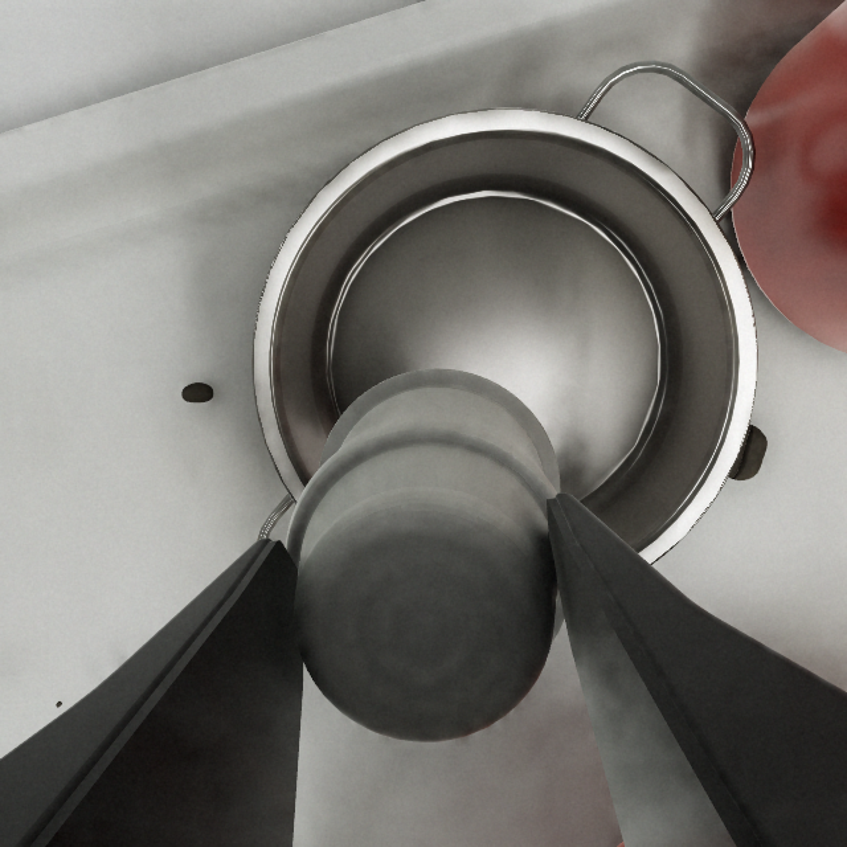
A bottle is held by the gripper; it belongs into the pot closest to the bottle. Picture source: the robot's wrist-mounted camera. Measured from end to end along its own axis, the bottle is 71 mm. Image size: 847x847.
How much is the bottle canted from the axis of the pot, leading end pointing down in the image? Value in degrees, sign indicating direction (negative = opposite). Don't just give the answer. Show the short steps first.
Leading end at (438, 488)
50 mm back along its center line: (428, 569)
If it were straight, that would be at (427, 551)
The difference has a component of 18.0 px down in the image
At about 7.32 px/mm, that's 18.0 / 7.32 = 2.5 mm
Its tail end leans asin(2.5 / 50) = 3° that way, so its leading end points up in the image
So: -3
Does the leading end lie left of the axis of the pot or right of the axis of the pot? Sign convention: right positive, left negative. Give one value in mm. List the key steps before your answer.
Leading end at (438, 488), pot at (501, 367)
Gap along the axis ≈ 4.2 mm
Pushed straight in, it lands at (438, 484)
Its miss has a component of 61.7 px left
Scale that way ≈ 5.09 px/mm
Offset = 61.7 / 5.09 = 12.1 mm
So: -12.1
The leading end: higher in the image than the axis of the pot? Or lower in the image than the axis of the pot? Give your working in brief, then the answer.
Leading end at (438, 488), pot at (501, 367)
Gap along the axis ≈ 4.2 mm
Pushed straight in, it lands at (438, 484)
Its miss has a component of 117.1 px down in the image
Scale that way ≈ 5.05 px/mm
Offset = 117.1 / 5.05 = 23.2 mm
So: Lower
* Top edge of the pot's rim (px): (503, 128)
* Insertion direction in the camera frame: [0.05, -0.09, 0.99]
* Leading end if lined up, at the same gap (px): (502, 368)
